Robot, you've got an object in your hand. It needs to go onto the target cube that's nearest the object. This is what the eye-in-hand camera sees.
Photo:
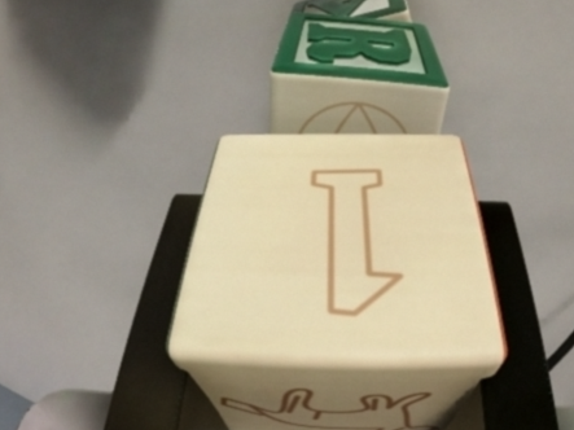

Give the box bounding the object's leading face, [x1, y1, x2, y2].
[216, 130, 463, 264]

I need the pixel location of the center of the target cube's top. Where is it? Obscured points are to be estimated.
(352, 154)

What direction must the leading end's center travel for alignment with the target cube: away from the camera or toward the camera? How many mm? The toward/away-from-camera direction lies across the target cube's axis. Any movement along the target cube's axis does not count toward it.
3.0 mm away

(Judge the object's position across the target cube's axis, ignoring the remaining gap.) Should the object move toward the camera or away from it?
away

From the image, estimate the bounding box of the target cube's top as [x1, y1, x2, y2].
[268, 69, 452, 224]

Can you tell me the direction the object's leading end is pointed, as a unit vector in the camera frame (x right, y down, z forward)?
[0.03, -0.74, 0.68]

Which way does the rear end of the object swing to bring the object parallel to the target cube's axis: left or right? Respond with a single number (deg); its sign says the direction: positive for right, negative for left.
-1

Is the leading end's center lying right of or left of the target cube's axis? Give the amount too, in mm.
1.6 mm left

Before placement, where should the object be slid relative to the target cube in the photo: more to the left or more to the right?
It should be slid more to the right.

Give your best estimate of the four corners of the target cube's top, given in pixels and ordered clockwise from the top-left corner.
(268, 69), (452, 85), (419, 224), (269, 213)

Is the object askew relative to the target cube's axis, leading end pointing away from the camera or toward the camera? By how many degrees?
8 deg toward

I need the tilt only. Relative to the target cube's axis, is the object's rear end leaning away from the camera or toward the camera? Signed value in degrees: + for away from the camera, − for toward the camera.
8

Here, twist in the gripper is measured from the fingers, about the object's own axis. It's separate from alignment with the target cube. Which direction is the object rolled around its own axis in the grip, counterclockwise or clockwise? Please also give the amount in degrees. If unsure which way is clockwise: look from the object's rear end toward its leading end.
1 deg counterclockwise

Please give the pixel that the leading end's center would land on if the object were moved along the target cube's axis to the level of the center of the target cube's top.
(343, 140)

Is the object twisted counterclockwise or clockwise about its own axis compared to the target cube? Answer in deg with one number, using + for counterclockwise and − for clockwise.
5

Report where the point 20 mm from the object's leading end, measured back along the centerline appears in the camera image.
(337, 333)

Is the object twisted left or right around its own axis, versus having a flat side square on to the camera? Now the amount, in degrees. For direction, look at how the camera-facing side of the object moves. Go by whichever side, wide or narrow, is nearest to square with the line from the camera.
2 deg left

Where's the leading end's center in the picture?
(341, 207)
